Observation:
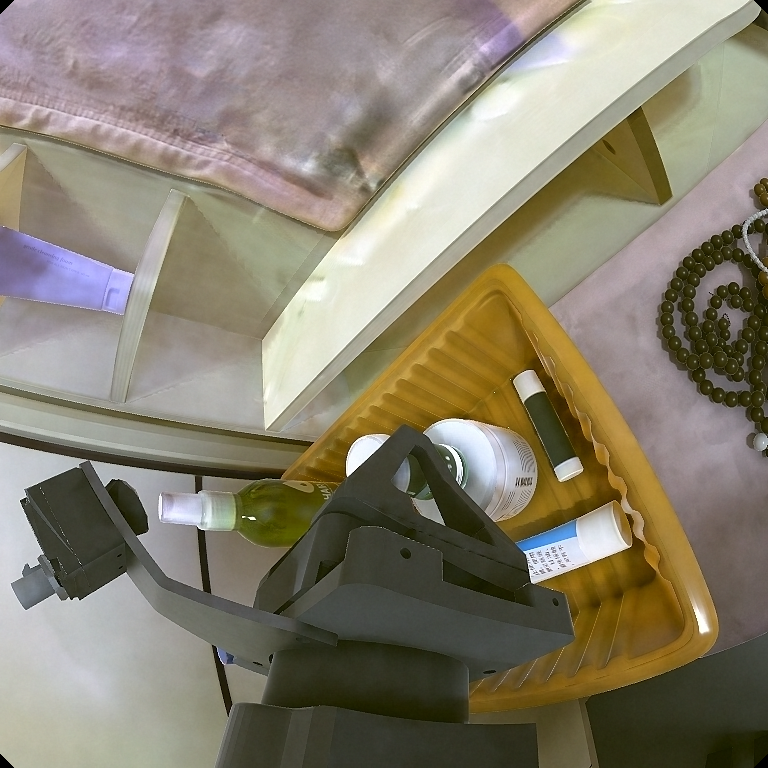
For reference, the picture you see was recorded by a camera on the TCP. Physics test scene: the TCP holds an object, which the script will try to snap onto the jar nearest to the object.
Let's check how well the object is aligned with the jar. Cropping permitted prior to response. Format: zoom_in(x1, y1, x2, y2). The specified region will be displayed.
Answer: zoom_in(320, 390, 460, 530)
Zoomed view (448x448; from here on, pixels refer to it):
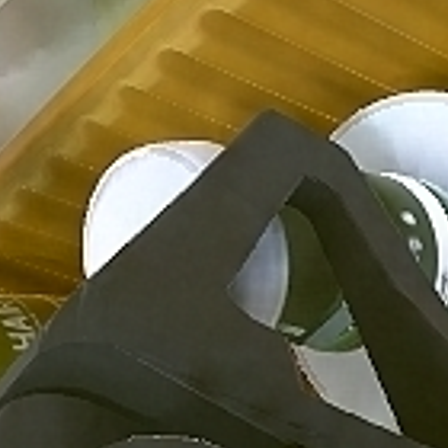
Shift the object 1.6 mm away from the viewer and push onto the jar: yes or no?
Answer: No. Swing the object's rear end 7.7 degrees toward the top of the picture and 2.6 degrees away from the viewer, pivoting on its leading end. Then make that move, and guide it straight on.
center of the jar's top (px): [287, 259]
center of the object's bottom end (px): [204, 254]
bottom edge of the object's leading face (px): [208, 367]
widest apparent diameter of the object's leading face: 228 px
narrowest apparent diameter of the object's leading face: 158 px
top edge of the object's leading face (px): [201, 139]
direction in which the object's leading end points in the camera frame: [0.72, 0.07, 0.69]
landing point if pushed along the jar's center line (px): [294, 260]
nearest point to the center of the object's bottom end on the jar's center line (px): [196, 254]
